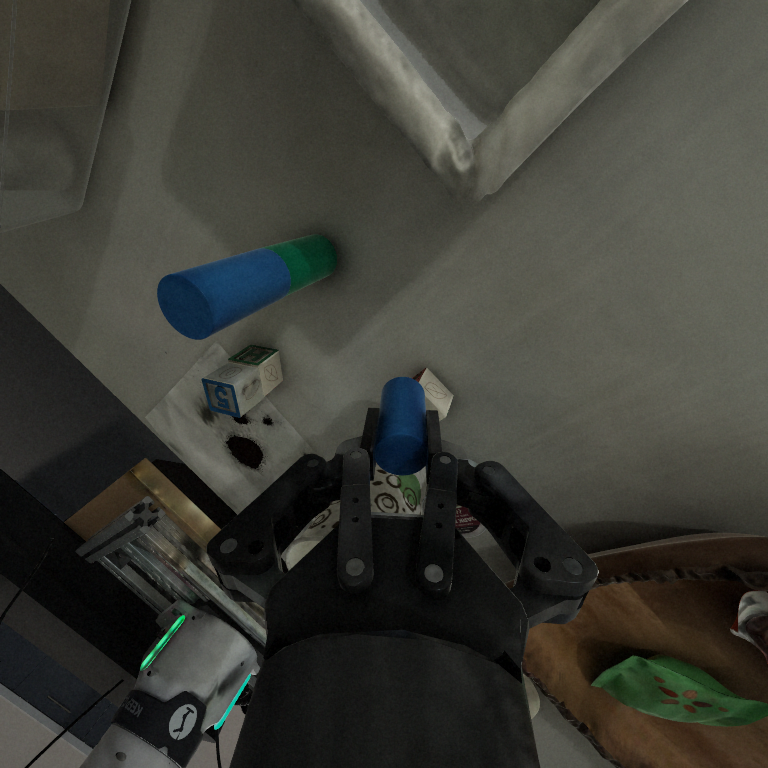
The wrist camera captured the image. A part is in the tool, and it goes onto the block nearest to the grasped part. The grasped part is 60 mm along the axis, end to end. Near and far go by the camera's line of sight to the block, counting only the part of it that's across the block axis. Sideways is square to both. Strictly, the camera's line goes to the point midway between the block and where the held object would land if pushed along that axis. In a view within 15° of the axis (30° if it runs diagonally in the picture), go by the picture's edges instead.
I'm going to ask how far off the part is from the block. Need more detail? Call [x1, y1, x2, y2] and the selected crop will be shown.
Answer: [320, 270, 540, 490]
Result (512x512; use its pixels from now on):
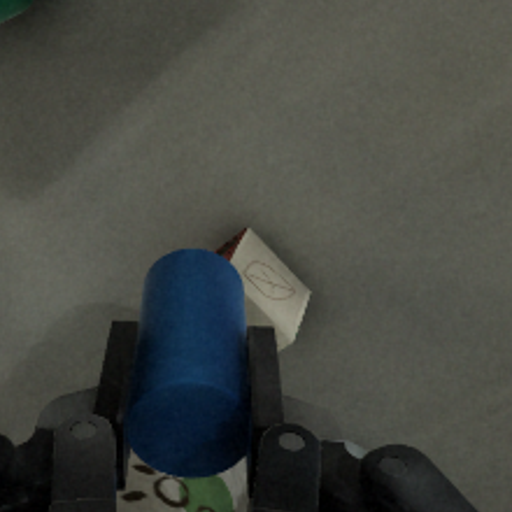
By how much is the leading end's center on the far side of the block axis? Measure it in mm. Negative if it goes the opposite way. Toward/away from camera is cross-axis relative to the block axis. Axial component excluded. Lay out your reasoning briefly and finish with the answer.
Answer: Leading end at (193, 291), block at (224, 330)
Gap along the axis ≈ 7.0 mm
Pushed straight on, it lands at (200, 279)
Its miss has a component of 34.6 px towards the camera
Scale that way ≈ 2.7 px/mm
Offset = 34.6 / 2.7 = 12.8 mm
Answer: -12.8
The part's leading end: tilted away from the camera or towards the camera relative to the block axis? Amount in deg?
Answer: 6 degrees away
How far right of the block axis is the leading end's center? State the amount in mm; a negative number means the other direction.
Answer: -13.5
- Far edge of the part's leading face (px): (175, 329)
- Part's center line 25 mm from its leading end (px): (191, 342)
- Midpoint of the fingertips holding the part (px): (192, 354)
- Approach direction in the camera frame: [0.33, -0.48, 0.81]
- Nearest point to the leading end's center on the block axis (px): (218, 343)
